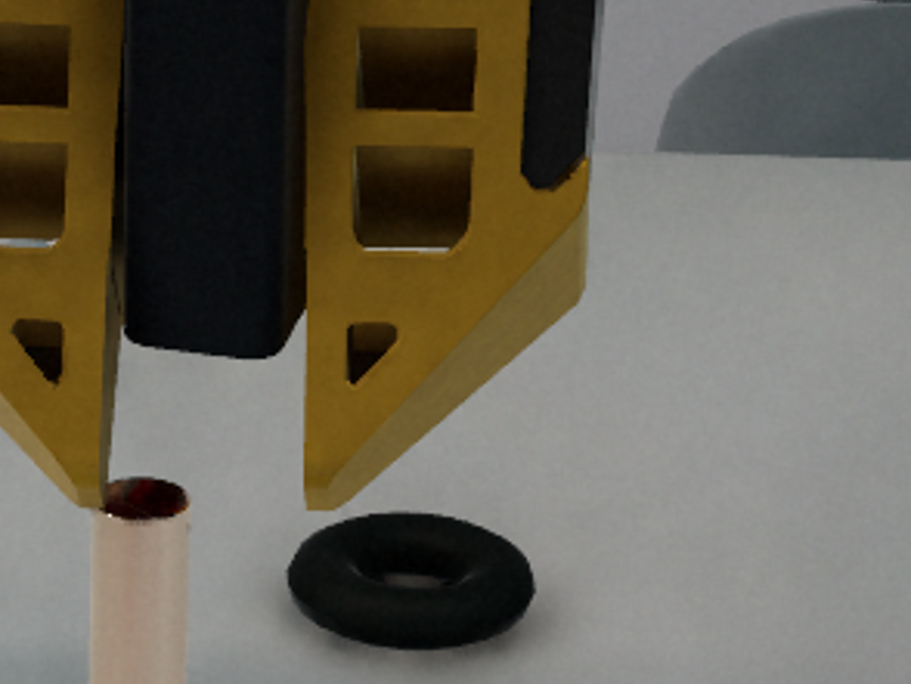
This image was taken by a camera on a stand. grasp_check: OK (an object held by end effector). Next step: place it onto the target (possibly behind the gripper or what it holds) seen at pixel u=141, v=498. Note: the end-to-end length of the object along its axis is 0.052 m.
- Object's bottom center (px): (216, 317)
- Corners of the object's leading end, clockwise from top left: (158, 273), (314, 292), (274, 363), (116, 343)
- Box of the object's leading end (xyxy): [116, 273, 314, 363]
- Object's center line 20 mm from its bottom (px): (218, 120)
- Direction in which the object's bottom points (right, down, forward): [0.00, 0.87, 0.48]
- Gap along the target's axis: 17.6 mm
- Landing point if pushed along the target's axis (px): (211, 490)

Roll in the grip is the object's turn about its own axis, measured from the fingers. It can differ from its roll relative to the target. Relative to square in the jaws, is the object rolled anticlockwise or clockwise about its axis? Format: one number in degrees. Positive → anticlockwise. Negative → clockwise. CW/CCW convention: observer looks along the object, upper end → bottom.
-11

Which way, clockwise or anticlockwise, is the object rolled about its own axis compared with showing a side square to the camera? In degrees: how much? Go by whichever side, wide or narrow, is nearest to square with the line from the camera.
Clockwise, 14°

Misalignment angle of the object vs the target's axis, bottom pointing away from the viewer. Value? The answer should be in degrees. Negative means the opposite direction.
2

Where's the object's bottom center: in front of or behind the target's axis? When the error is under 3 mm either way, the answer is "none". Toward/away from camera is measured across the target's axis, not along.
none

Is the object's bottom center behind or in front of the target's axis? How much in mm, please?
Behind, 2.0 mm
